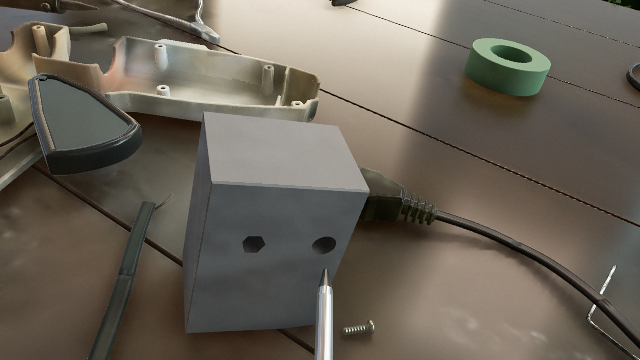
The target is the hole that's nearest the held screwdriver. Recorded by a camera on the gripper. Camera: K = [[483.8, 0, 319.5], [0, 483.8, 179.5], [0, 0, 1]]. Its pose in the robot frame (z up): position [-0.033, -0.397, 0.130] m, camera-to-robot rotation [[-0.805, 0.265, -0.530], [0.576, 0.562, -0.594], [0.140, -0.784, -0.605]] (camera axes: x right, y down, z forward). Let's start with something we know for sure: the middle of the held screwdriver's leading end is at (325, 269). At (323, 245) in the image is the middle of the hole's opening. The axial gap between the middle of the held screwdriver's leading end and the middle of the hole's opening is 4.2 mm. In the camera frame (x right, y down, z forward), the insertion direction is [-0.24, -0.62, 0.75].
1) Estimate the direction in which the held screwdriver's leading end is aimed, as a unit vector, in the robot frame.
[-0.60, -0.80, 0.03]
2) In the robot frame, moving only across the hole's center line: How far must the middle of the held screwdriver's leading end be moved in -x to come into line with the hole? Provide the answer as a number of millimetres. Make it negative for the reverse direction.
0
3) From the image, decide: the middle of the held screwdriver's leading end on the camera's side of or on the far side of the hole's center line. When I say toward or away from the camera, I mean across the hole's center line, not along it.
far side
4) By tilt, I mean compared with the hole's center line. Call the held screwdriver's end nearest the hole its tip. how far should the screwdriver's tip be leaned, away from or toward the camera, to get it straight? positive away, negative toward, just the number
-4°
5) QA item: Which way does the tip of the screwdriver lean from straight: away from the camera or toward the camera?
The tip leans 4° away from the camera.
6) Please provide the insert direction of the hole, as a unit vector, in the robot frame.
[-0.37, -0.93, 0.00]
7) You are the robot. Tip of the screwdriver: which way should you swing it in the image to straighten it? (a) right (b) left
b
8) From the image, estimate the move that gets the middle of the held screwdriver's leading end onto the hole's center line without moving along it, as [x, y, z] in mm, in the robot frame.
[0.2, -0.1, 5.0]
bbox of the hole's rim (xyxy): [311, 236, 336, 254]
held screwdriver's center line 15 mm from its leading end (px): (324, 316)
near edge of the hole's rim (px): (321, 237)
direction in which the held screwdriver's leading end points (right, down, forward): [0.02, -0.63, 0.78]
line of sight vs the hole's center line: 49°
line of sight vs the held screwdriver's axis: 50°
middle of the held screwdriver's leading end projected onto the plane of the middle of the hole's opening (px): (321, 258)
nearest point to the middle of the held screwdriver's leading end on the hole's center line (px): (327, 256)
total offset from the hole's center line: 5 mm
